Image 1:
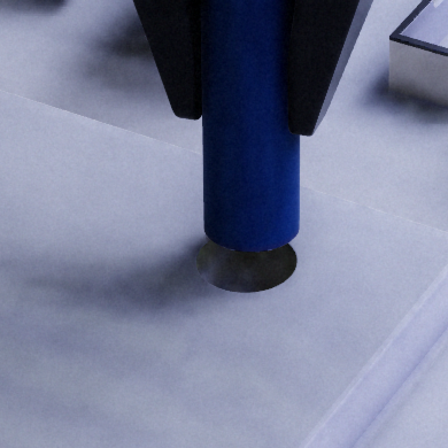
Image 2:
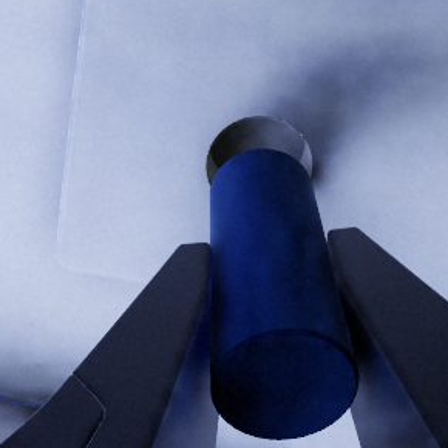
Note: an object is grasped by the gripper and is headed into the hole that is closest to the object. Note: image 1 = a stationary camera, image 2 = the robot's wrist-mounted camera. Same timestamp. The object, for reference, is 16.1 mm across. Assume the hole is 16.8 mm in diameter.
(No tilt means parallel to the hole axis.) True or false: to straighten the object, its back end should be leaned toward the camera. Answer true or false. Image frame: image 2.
true
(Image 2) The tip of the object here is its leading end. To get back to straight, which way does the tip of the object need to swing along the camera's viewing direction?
Away from the camera
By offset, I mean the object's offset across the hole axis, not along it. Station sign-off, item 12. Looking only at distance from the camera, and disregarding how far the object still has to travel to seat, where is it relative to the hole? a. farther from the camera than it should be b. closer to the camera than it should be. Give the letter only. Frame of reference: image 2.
a
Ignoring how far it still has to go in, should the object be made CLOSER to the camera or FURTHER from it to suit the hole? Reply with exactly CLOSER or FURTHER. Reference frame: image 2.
CLOSER
